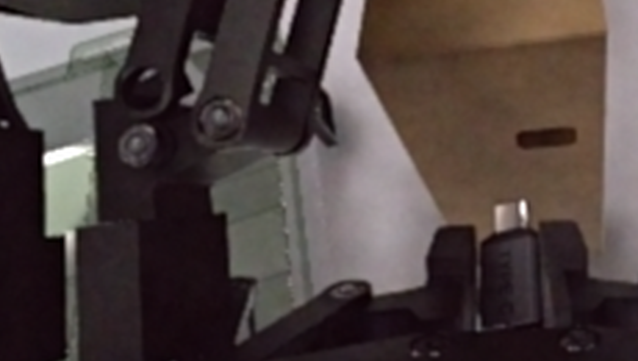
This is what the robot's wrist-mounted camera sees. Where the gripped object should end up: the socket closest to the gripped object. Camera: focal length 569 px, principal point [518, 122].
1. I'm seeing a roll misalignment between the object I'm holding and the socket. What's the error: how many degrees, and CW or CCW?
19° CCW
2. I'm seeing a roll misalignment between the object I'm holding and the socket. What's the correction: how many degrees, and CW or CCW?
19° CW
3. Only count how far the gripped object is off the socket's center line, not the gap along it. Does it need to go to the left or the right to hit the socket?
right
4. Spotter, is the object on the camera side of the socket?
Yes
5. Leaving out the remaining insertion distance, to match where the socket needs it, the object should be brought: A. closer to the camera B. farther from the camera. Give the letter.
B
